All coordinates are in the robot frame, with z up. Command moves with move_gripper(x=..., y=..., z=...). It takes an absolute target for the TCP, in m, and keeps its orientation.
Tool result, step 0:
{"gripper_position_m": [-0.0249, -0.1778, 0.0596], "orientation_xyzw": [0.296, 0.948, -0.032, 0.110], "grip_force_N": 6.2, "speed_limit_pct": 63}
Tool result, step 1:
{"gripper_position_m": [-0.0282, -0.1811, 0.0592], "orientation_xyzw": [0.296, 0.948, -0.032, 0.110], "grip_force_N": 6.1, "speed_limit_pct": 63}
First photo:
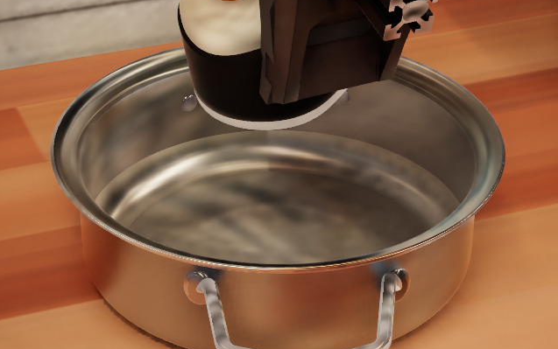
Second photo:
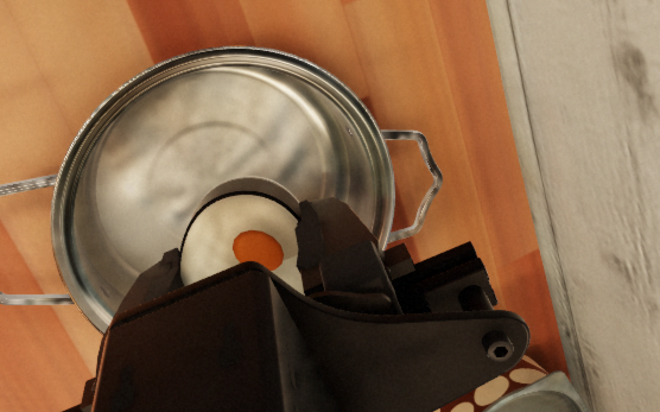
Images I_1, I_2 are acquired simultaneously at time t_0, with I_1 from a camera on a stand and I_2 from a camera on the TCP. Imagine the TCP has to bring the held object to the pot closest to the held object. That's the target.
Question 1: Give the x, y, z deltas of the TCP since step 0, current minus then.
[-0.0033, -0.0033, -0.0004]
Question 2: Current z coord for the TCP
0.0592 m
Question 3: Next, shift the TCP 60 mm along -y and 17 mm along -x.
move_gripper(x=-0.0452, y=-0.2411, z=0.0592)
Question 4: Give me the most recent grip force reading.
6.1 N
